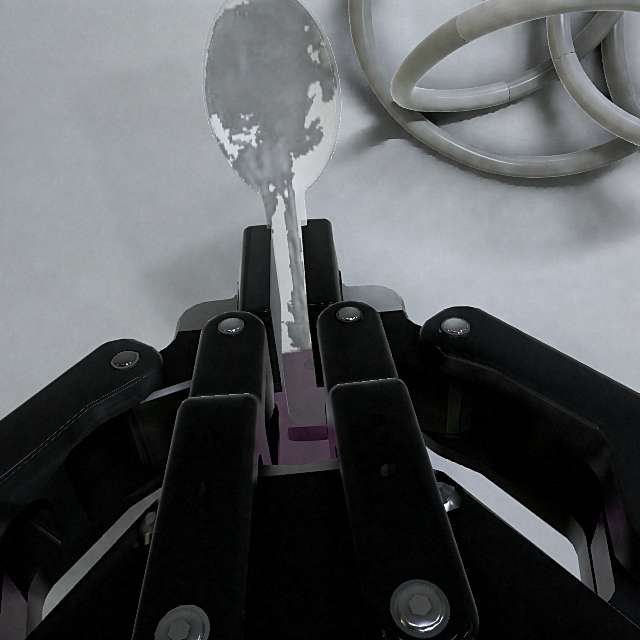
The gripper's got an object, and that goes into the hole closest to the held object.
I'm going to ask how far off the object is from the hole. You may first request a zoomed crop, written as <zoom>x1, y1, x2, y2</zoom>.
<zoom>230, 290, 410, 470</zoom>
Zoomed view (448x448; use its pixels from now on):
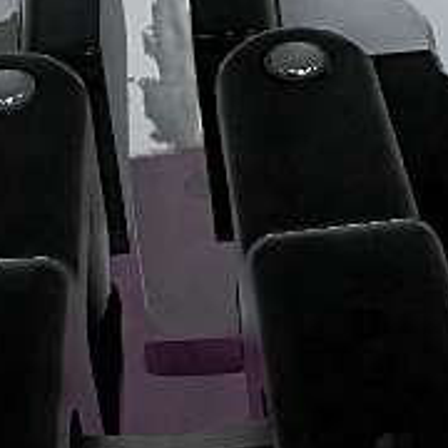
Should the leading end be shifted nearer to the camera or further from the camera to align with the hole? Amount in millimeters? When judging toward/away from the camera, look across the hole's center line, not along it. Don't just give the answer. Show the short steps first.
Leading end at [201, 331], hole at [204, 357]
Gap along the axis ≈ 6.8 mm
Pushed straight in, it lands at [205, 370]
Its miss has a component of 13.1 px nearer to the camera
Scale that way ≈ 6.05 px/mm
Offset = 13.1 / 6.05 = 2.2 mm
Answer: 2.2 mm further
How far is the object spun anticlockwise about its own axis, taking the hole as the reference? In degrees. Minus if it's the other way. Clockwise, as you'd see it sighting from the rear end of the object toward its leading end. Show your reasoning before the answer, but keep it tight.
Across its leading end, its midline runs from [166, 333] to [236, 330]
Matched to the hole, that would run from [166, 333] to [236, 330]
So it's rolled about 0°
Answer: 0
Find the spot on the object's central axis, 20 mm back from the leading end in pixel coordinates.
[187, 211]
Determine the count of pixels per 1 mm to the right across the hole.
8.0
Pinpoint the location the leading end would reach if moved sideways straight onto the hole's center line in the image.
[200, 318]
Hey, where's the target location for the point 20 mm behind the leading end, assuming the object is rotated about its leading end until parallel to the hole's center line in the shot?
[187, 209]
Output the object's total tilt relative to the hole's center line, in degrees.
1
